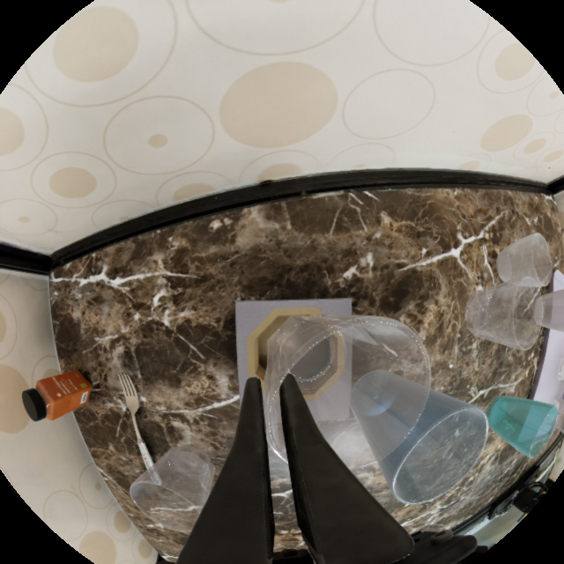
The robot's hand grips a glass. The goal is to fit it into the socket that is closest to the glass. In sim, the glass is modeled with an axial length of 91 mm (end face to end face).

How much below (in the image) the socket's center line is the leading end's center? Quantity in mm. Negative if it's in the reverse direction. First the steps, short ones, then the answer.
Leading end at (306, 354), socket at (296, 356)
Gap along the axis ≈ 7.0 mm
Pushed straight in, it lands at (305, 352)
Its miss has a component of 4.3 px toward the top of the picture
Scale that way ≈ 1.19 px/mm
Offset = 4.3 / 1.19 = 3.6 mm
Final answer: -3.6
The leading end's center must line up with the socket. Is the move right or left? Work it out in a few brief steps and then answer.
Leading end at (306, 354), socket at (296, 356)
Gap along the axis ≈ 7.0 mm
Pushed straight in, it lands at (305, 352)
Its miss has a component of 9.2 px right
Scale that way ≈ 1.23 px/mm
Offset = 9.2 / 1.23 = 7.5 mm
Final answer: left
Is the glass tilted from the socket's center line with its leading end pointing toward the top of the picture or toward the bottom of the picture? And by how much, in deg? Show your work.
Leading end at (306, 354)
50 mm back along its center line: (329, 377)
If it were straight, that would be at (316, 372)
The difference has a component of 6.3 px toward the bottom of the picture
At about 1.61 px/mm, that's 6.3 / 1.61 = 3.9 mm
Its rear end leans asin(3.9 / 50) = 4° that way, so its leading end points toward the top of the picture
Final answer: up, 4°
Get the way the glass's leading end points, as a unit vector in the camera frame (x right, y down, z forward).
[-0.16, 0.01, 0.99]
